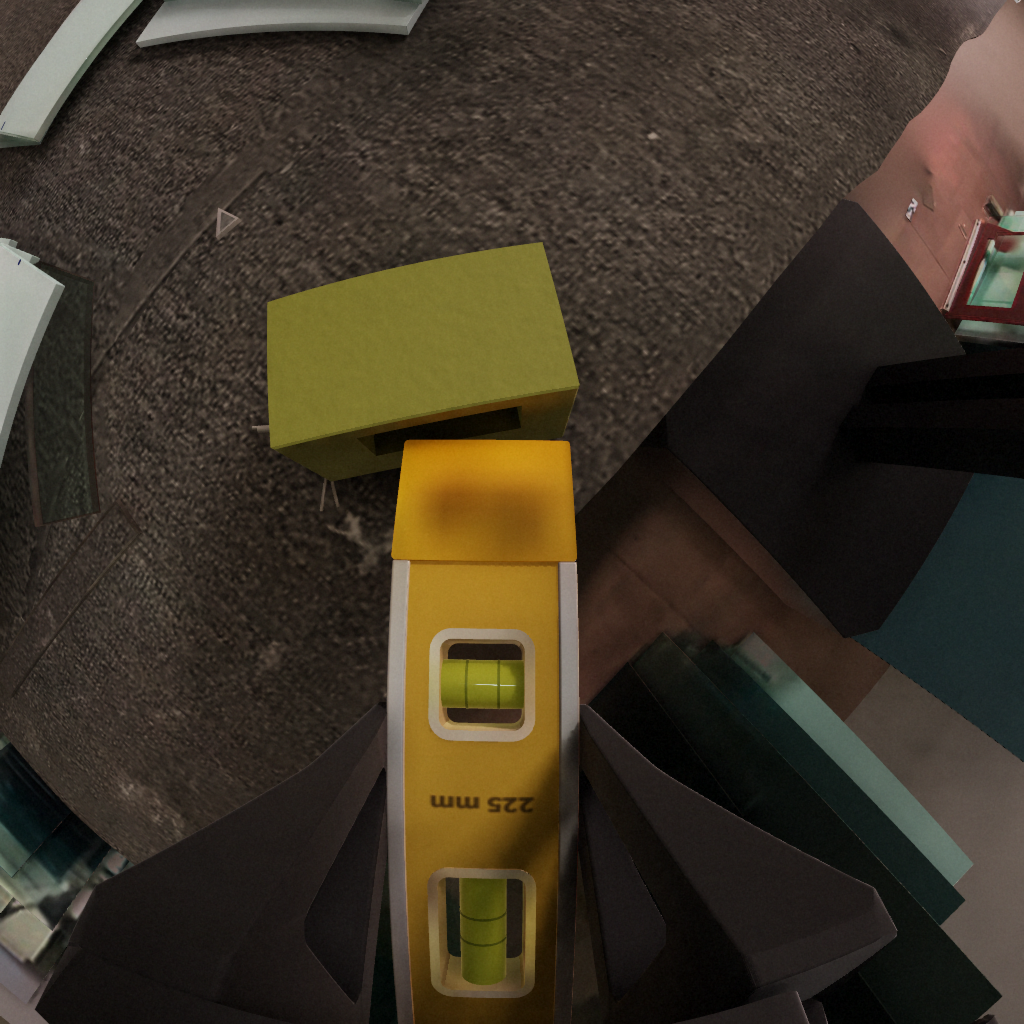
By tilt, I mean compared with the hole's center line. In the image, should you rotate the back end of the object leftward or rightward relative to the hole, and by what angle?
Rightward, 11.0°
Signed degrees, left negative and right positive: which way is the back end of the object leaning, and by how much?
-11.0°
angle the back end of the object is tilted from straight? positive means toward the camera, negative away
+10.2°
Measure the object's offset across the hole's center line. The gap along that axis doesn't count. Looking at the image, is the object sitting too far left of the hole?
No
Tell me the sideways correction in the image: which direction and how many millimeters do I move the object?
Left, 10.3 mm
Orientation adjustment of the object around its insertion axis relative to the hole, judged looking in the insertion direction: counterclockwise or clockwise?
counterclockwise
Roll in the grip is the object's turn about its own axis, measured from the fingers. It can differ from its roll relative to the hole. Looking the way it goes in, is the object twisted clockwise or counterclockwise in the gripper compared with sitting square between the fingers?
It's twisted counterclockwise in the gripper.
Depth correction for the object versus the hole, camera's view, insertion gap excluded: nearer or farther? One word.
farther
